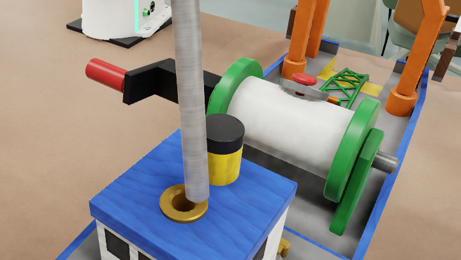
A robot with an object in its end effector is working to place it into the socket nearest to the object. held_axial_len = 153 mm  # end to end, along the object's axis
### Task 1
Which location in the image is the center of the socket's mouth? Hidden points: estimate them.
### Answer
(183, 200)

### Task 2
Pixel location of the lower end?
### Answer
(197, 199)

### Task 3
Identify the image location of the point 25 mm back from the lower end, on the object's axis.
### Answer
(193, 132)

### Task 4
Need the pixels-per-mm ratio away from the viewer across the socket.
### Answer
2.2

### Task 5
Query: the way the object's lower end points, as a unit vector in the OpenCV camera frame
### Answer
[0.07, 0.92, 0.37]

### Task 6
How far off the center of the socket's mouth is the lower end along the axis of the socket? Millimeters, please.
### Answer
3.2 mm

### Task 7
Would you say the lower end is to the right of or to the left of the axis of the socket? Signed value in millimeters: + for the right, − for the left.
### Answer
4.8

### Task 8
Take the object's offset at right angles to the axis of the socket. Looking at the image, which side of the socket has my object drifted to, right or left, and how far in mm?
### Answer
Right, 4.8 mm

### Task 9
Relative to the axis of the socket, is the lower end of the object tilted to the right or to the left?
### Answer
right

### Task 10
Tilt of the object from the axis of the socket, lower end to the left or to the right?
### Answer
right

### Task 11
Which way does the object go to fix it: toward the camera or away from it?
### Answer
Away from the camera, 2.2 mm.

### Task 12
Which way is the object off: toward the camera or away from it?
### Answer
Toward the camera, 2.2 mm.

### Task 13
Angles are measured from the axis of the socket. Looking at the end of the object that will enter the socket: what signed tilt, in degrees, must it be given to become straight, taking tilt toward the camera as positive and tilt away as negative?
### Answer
-13°
